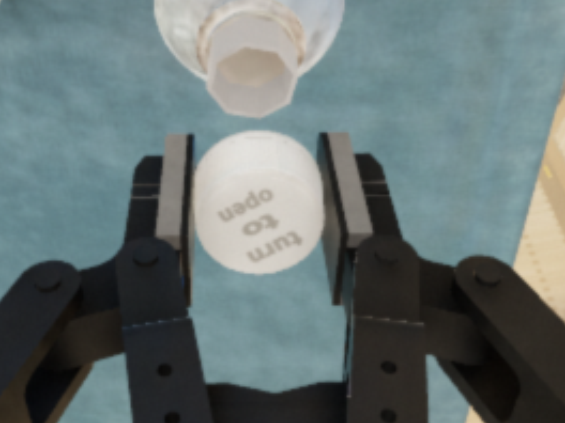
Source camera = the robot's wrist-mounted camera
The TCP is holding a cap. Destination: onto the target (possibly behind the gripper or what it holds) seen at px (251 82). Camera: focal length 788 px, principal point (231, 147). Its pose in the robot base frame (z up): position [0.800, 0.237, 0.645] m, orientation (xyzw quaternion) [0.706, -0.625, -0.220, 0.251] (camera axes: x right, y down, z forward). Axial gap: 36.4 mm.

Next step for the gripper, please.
Swing the cap's tail end 9.7° away from the camera, pivoting on its leading end. Shift the cap 5.6 mm toward the camera. Then guide it straight on.
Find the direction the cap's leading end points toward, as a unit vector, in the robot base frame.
[-0.17, -0.01, -0.99]
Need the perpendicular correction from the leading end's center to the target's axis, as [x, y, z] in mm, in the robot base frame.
[5.5, 1.1, 0.0]
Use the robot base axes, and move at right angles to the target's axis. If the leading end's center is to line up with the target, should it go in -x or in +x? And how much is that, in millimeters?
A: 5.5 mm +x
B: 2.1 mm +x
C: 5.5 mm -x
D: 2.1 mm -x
A
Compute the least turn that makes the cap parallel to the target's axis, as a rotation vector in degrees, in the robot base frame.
[0, -10, 0]
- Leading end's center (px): (256, 185)
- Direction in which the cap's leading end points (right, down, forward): [-0.02, -0.49, 0.87]
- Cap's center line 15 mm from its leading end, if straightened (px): (258, 229)
